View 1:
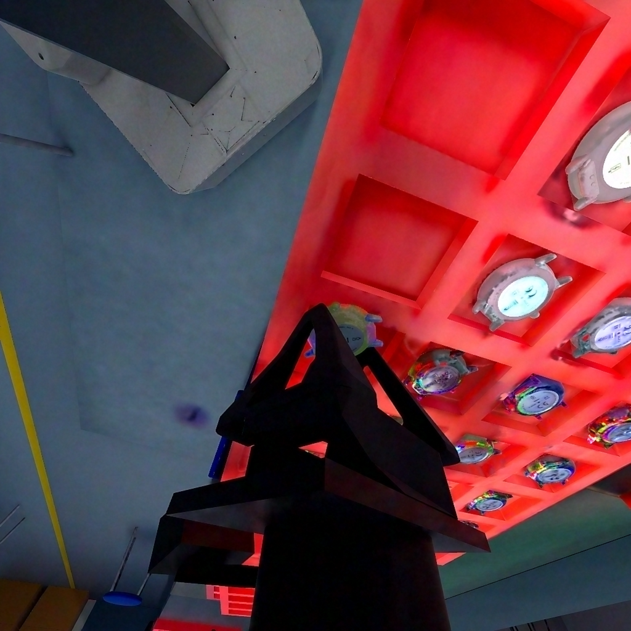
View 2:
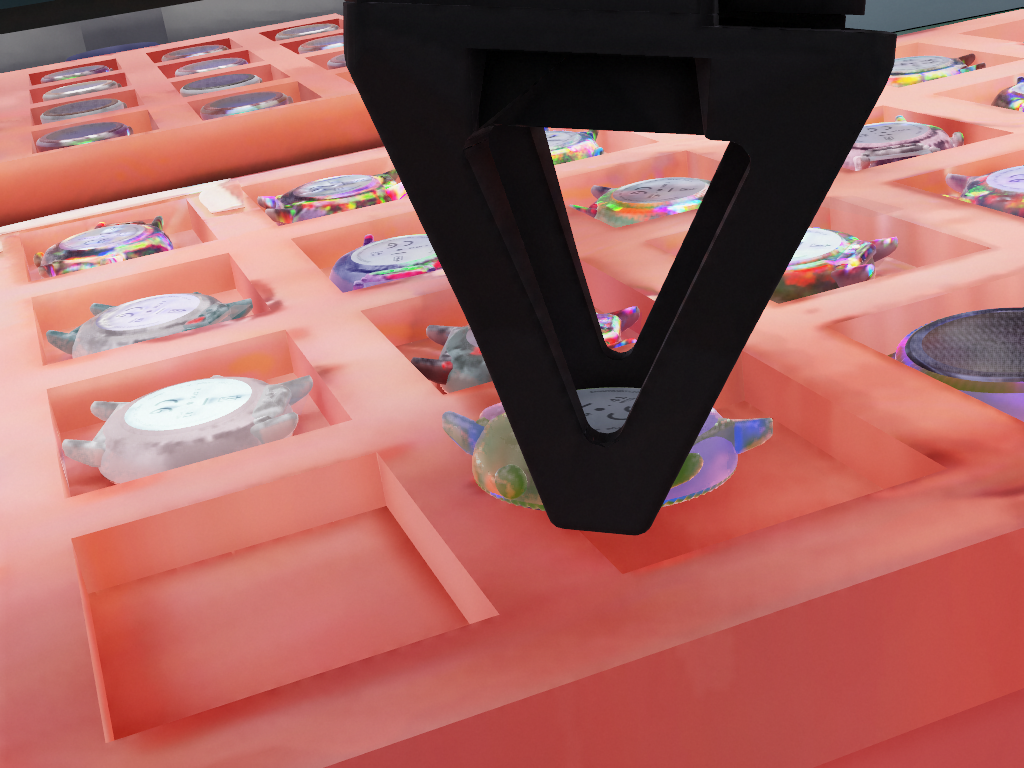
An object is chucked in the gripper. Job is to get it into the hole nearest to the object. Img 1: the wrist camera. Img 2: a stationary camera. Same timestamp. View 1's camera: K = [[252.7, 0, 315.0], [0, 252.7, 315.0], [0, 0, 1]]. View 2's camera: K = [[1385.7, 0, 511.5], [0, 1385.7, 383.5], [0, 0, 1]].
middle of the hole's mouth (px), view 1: (342, 352)
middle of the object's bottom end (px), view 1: (339, 328)
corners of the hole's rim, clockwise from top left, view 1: (310, 303), (406, 333), (369, 391), (285, 368)
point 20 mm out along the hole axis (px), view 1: (344, 372)
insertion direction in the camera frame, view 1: [0.03, -0.52, 0.85]
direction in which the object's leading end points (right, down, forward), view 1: [-0.03, -0.64, 0.77]
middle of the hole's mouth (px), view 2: (690, 444)
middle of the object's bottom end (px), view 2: (604, 474)
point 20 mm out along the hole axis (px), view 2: (679, 338)
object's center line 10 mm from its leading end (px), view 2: (601, 415)
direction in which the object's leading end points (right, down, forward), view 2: [0.06, 0.97, 0.25]
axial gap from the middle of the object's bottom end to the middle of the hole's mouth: 4.8 mm
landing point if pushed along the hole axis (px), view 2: (608, 500)
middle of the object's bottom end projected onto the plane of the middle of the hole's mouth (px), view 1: (339, 324)
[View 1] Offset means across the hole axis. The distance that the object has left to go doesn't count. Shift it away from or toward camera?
Away
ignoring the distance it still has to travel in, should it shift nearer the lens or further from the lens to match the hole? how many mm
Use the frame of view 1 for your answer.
further from the lens, 23.6 mm
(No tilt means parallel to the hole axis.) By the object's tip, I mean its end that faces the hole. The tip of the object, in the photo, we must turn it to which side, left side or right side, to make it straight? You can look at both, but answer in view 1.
right
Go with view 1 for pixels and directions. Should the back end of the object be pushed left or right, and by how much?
Left, 2.1°
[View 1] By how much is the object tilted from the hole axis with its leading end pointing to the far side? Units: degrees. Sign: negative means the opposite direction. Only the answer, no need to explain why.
-8.4
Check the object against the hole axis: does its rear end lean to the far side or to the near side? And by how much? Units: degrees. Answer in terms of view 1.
8.4° to the far side
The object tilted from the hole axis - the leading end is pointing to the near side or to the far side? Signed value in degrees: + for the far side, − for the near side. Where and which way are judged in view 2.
-7.8
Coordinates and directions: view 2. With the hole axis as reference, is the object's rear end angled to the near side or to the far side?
far side
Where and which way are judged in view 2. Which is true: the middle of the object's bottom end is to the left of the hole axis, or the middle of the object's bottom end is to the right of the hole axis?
left
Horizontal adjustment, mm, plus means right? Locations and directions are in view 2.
14.9 mm
